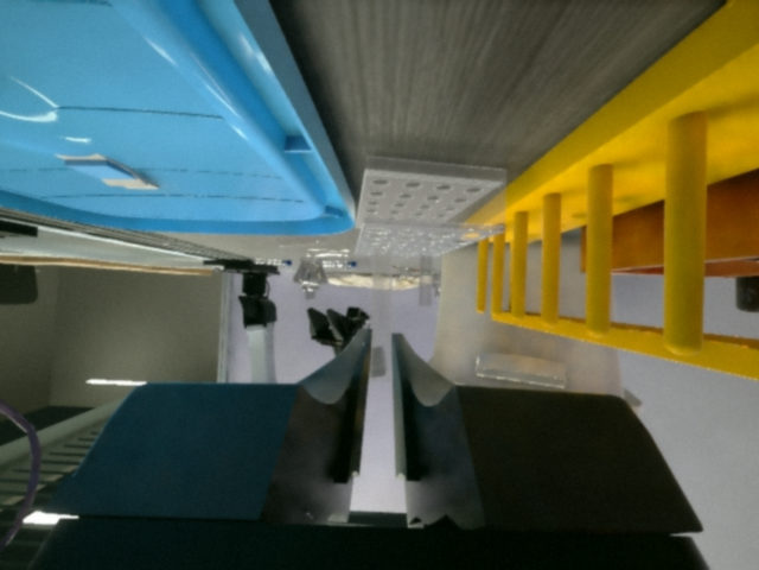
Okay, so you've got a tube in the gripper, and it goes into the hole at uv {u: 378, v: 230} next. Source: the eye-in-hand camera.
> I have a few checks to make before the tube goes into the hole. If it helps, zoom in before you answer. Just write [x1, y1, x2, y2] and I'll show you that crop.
[320, 210, 450, 340]
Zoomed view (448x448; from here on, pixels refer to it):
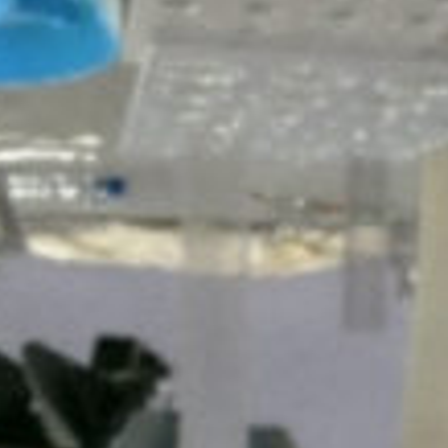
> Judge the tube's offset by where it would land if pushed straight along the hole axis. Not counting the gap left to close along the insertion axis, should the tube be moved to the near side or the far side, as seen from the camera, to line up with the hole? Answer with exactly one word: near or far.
near
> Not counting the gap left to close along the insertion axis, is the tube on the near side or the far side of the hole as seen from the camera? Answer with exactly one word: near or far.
far
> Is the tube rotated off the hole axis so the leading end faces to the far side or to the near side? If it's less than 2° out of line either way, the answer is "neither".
Far side
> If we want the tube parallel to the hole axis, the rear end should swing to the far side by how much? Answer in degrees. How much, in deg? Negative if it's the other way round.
17
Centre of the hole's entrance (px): [202, 72]
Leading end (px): [217, 119]
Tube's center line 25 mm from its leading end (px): [214, 255]
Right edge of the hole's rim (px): [244, 73]
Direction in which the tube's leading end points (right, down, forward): [0.02, -0.95, 0.32]
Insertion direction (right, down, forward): [0.04, -1.00, 0.03]
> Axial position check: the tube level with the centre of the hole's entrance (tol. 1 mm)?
No
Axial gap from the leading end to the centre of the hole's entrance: 5.9 mm
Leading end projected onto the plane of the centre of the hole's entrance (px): [218, 85]
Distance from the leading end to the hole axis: 10.3 mm
